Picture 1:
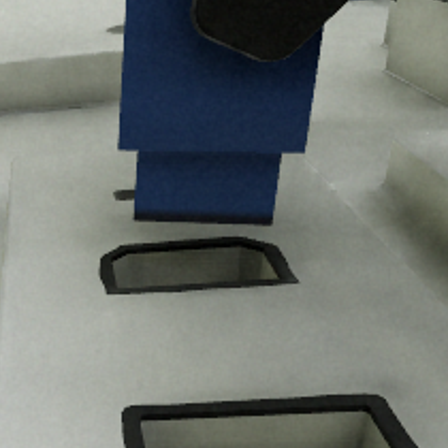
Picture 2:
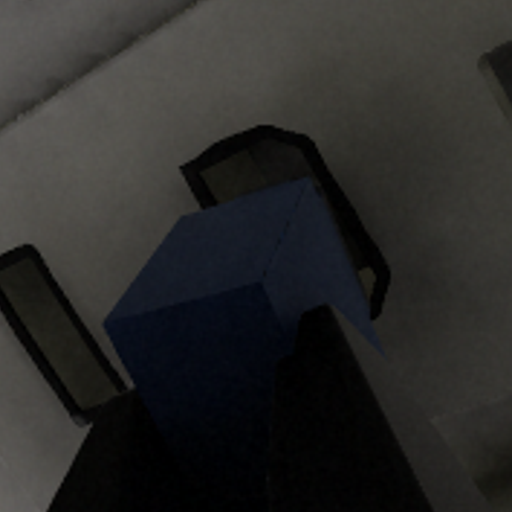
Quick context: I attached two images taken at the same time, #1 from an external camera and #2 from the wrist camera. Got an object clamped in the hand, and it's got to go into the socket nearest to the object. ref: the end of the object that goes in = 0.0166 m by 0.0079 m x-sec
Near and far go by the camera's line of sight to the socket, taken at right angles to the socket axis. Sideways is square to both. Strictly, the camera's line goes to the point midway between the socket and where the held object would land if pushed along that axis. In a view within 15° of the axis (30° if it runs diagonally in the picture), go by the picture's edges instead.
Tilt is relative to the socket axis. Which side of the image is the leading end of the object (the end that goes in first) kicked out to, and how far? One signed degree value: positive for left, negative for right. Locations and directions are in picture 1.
3°

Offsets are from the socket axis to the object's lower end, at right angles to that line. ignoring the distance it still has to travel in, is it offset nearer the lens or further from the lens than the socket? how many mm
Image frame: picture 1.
further from the lens, 4 mm

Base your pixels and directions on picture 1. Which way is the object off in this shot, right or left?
It's off to the right.

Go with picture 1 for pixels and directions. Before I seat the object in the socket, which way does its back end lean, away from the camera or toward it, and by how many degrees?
Away from the camera, by 9 degrees.

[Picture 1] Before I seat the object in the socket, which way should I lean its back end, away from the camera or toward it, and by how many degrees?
Toward the camera, by 9 degrees.
